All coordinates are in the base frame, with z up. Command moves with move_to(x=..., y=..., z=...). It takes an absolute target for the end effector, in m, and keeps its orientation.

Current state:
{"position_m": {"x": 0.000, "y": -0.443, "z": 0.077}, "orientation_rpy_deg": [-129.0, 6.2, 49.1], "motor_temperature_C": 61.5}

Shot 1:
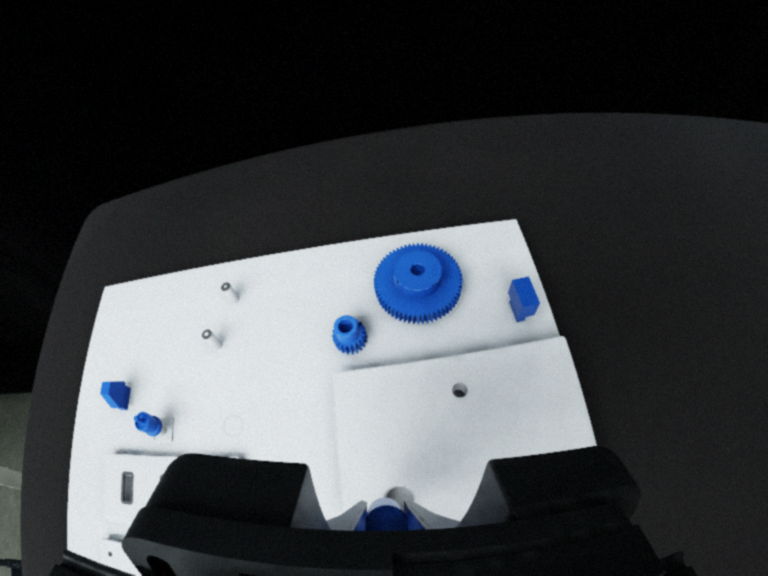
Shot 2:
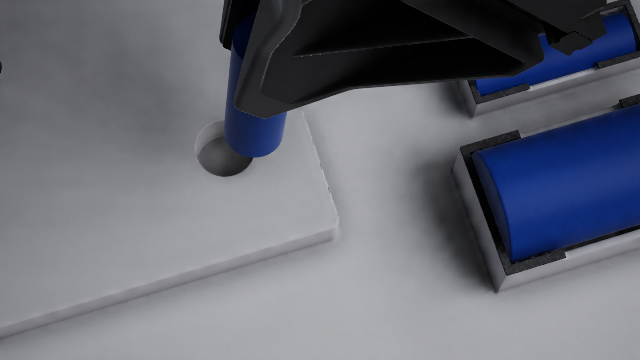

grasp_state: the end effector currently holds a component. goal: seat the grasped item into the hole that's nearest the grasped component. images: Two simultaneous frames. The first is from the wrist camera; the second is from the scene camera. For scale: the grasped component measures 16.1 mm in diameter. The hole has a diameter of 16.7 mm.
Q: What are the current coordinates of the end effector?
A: {"x": 0.000, "y": -0.443, "z": 0.077}

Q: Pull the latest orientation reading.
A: [-129.0, 6.2, 49.1]
